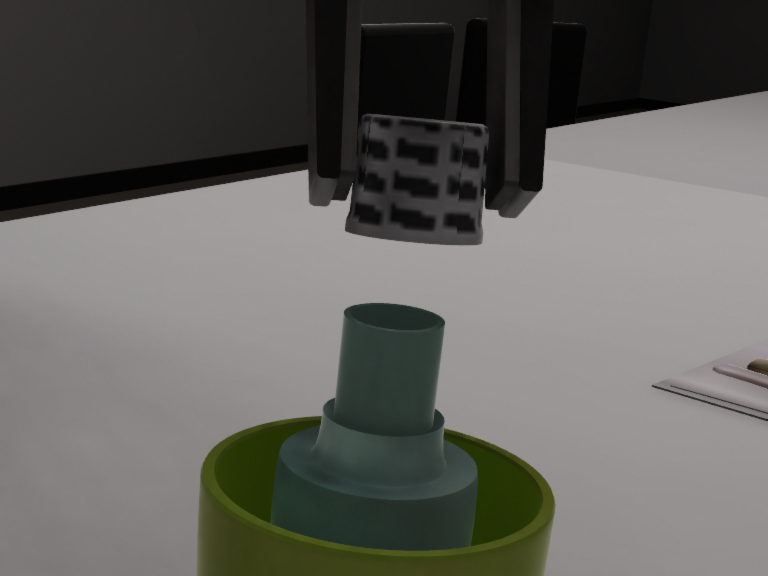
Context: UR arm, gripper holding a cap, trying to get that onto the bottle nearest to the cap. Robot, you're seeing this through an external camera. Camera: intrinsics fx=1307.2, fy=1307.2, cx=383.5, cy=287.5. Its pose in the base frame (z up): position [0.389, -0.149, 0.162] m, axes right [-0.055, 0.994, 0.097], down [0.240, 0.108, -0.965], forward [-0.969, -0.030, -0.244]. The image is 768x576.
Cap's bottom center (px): [413, 236]
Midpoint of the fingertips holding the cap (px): [422, 193]
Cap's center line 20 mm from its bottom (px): [423, 135]
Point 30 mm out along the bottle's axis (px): [410, 165]
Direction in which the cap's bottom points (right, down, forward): [-0.09, 0.99, 0.13]
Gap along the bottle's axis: 1.50 cm
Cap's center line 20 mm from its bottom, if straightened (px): [424, 136]
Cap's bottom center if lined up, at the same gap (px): [402, 242]
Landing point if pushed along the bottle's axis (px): [405, 309]
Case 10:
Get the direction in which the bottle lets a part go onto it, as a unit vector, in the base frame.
[0.00, 0.00, -1.00]
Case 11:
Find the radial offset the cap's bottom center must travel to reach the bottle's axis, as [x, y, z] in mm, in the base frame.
[6.7, -2.0, 0.0]
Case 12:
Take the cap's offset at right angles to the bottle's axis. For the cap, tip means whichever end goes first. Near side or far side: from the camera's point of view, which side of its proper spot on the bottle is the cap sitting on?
Far side
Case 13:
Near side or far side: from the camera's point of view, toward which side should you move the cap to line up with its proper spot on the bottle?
Near side
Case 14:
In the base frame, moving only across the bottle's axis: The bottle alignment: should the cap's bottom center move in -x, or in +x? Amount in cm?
+x, 0.67 cm
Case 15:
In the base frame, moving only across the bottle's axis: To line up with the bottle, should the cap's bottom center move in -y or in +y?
-y
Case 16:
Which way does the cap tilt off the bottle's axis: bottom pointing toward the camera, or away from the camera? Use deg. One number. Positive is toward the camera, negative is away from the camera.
+7
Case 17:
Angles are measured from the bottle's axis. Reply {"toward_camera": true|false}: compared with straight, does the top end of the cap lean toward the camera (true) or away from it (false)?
{"toward_camera": false}
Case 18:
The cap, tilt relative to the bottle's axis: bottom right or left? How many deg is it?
Right, 1°
